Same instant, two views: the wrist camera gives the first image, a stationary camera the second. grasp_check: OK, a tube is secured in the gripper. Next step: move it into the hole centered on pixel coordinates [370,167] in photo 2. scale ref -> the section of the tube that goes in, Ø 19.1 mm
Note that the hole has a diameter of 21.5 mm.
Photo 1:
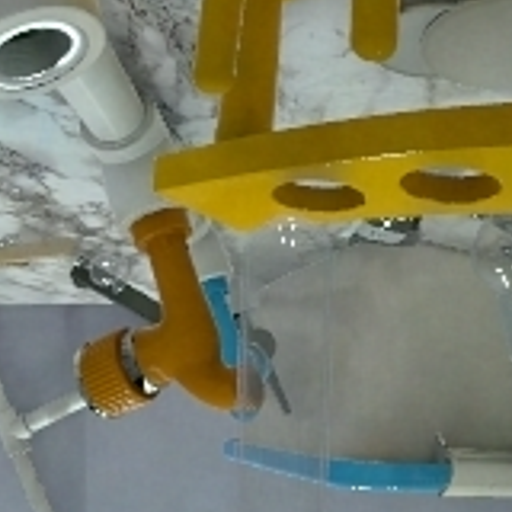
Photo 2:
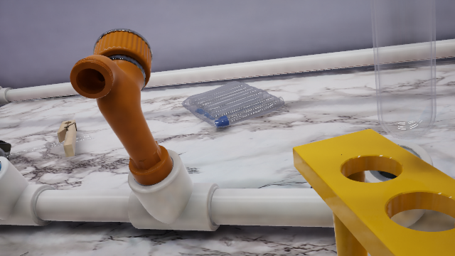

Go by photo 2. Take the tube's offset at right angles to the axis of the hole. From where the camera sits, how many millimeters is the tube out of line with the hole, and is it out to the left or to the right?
13.0 mm, to the right
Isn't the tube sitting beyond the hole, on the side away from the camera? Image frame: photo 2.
Yes
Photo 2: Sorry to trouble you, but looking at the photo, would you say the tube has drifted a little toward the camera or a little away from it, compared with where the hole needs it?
away
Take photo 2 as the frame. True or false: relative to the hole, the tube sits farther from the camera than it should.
True
